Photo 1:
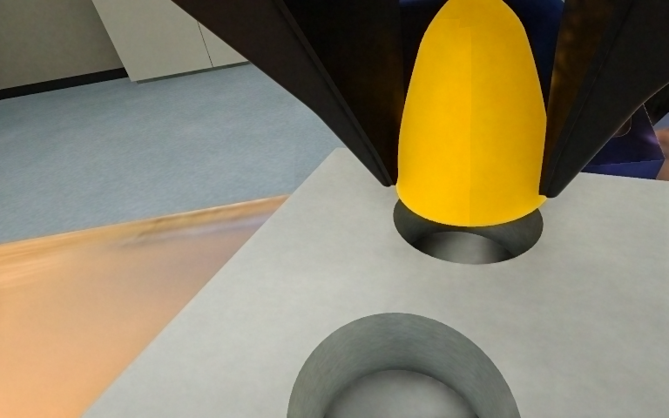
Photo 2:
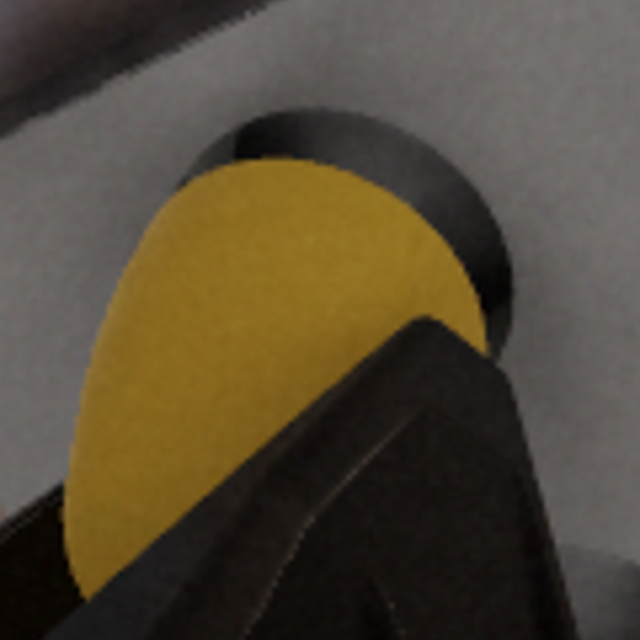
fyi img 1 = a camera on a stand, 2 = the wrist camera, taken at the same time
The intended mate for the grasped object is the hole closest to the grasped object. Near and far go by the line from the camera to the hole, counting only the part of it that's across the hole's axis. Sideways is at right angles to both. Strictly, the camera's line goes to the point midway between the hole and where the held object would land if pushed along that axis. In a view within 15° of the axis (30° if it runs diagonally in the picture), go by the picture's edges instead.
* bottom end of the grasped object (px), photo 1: [468, 181]
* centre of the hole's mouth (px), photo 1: [463, 213]
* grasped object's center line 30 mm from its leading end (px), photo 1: [469, 43]
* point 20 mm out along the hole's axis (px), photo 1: [470, 139]
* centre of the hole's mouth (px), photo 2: [333, 280]
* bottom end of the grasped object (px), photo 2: [308, 322]
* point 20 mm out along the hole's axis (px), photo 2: [268, 387]
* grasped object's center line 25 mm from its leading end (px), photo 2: [201, 490]
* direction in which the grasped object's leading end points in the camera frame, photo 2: [0.29, -0.45, 0.84]
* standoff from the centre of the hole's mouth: 9 mm
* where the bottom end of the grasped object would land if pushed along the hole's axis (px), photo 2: [336, 276]
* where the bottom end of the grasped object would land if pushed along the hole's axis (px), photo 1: [465, 213]
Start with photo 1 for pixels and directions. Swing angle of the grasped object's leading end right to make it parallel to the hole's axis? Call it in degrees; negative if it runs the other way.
-4
